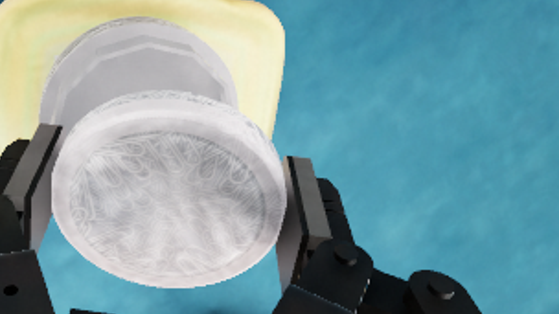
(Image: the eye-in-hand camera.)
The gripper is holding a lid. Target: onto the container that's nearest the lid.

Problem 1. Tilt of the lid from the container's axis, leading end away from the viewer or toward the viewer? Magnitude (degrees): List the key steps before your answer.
Leading end at (169, 185)
10 mm back along its center line: (166, 210)
If it were straight, that would be at (177, 204)
The difference has a component of 2.6 px away from the viewer
At about 3.2 px/mm, that's 2.6 / 3.2 = 0.8 mm
Its tail end leans asin(0.8 / 10) = 5° that way, so its leading end points toward the viewer
=> Toward, 5°
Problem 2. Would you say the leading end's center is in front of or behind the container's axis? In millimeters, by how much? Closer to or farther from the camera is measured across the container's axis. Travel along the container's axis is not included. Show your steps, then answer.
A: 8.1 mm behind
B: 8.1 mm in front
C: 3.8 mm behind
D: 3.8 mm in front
Leading end at (169, 185), container at (146, 133)
Gap along the axis ≈ 18.7 mm
Pushed straight on, it lands at (156, 154)
Its miss has a component of 23.7 px away from the viewer
Scale that way ≈ 2.94 px/mm
Offset = 23.7 / 2.94 = 8.1 mm
=> A
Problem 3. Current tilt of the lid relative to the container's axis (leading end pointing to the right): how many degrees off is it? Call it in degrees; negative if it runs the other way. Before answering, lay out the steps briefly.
Leading end at (169, 185)
10 mm back along its center line: (166, 210)
If it were straight, that would be at (177, 204)
The difference has a component of 12.3 px to the left
At about 3.84 px/mm, that's 12.3 / 3.84 = 3.2 mm
Its tail end leans asin(3.2 / 10) = 19° that way, so its leading end points to the right
=> 19
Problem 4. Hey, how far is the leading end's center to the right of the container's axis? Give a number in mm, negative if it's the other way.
0.3
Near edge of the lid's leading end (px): (128, 94)
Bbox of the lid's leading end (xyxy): [57, 89, 284, 264]
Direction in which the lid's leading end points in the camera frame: [0.08, -0.54, 0.84]
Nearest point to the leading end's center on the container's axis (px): (158, 162)
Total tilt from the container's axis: 19°
